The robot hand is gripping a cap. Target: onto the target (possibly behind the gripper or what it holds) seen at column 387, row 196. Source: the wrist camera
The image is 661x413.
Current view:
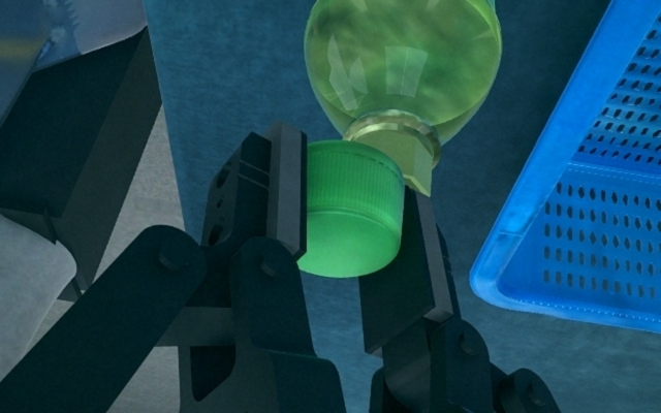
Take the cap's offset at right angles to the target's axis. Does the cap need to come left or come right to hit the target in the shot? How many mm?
Right, 12.7 mm
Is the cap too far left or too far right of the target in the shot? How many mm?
Left, 12.7 mm
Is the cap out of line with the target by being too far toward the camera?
Yes
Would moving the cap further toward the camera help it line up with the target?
No
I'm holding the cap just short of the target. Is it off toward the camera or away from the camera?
It's off toward the camera.
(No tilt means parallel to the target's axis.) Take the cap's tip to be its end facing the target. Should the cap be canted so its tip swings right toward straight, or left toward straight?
Right
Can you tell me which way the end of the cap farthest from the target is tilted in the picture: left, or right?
Right
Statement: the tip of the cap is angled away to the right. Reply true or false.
false
